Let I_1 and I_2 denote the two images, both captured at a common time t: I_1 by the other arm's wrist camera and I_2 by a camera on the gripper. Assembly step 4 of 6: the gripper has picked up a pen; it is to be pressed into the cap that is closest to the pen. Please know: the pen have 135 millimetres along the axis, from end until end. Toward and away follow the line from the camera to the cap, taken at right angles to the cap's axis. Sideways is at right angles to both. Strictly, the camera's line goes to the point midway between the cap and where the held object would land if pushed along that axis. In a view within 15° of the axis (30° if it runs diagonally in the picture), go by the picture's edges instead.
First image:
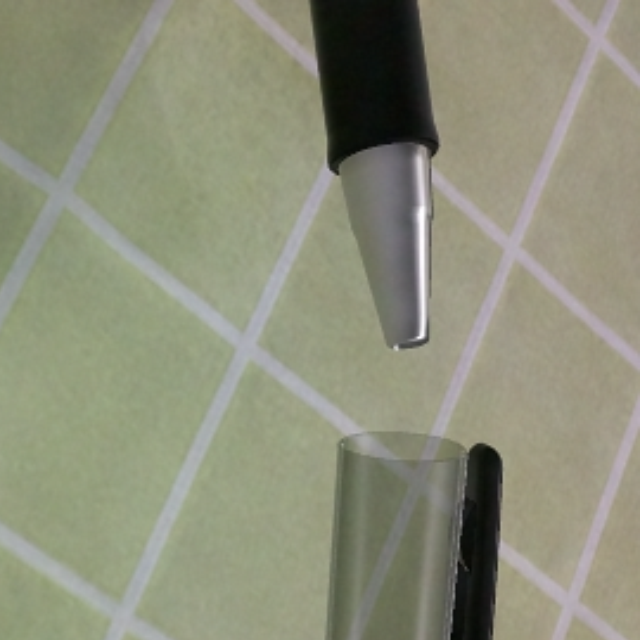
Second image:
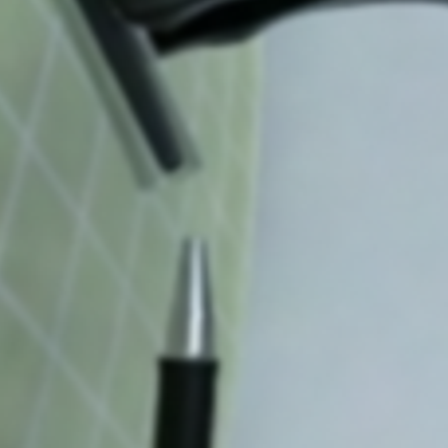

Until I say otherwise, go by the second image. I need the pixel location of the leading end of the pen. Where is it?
(193, 238)
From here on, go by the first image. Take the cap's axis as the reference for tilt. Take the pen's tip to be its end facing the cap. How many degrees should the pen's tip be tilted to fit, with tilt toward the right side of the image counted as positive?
-11°
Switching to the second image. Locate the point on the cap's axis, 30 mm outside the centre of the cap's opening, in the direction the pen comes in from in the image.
(256, 396)
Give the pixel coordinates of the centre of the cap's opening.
(172, 179)
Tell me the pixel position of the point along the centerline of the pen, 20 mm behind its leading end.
(186, 392)
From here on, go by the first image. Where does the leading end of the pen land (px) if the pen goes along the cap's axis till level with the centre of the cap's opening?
(400, 444)
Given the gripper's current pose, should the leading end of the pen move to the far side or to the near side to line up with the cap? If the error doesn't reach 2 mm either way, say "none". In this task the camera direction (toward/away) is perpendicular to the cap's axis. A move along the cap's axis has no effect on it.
none
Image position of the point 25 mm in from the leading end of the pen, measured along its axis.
(369, 46)
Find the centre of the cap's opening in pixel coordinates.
(401, 446)
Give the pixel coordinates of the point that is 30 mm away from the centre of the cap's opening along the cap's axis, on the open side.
(433, 53)
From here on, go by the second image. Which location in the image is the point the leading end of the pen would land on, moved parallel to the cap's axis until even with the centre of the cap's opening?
(169, 181)
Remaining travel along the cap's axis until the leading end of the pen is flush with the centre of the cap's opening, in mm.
8.0 mm
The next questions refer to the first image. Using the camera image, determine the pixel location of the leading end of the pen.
(408, 345)
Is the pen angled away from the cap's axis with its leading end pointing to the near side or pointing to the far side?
Near side
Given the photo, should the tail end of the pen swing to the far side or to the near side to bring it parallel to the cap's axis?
Near side
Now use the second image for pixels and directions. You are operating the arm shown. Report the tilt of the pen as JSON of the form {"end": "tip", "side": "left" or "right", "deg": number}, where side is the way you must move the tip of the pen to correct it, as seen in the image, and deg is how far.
{"end": "tip", "side": "left", "deg": 24}
